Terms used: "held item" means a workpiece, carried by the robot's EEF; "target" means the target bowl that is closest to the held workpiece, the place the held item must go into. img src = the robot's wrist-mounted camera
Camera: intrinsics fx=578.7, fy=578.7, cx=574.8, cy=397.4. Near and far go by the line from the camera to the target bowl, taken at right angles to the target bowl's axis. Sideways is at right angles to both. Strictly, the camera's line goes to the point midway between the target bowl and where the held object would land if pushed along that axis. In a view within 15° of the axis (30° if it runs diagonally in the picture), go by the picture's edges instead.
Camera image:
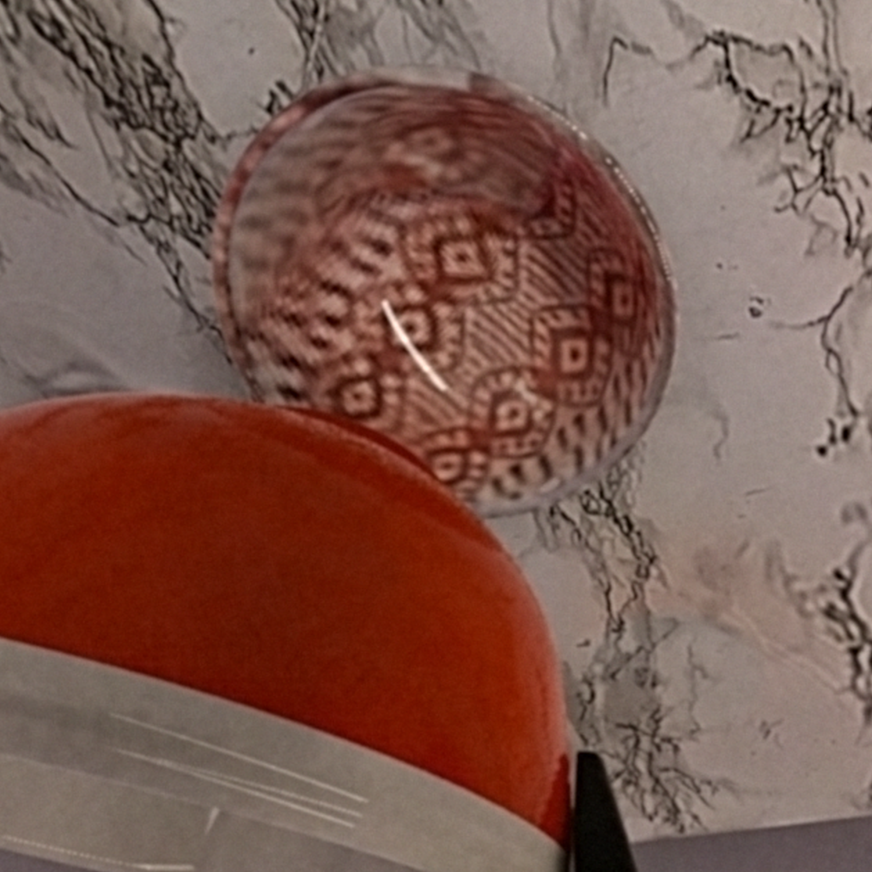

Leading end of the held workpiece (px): (335, 495)
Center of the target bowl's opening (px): (441, 334)
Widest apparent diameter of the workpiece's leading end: 268 px
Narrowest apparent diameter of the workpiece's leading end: 138 px
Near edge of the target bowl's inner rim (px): (584, 149)
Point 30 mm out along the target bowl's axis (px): (399, 384)
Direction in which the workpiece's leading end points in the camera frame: [0.13, -0.68, 0.72]
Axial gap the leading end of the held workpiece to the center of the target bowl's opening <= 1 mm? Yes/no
No
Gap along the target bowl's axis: 40.8 mm
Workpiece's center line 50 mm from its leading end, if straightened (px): (166, 719)
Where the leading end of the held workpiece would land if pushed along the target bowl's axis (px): (403, 405)
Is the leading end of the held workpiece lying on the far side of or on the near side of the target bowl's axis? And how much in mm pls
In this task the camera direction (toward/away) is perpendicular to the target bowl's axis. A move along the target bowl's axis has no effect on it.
Far side, 24.4 mm
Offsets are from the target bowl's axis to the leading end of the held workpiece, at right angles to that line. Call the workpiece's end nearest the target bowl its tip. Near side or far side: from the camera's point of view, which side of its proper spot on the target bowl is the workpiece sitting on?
Far side
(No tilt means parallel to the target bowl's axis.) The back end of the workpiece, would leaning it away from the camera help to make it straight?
No
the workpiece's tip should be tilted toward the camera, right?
no
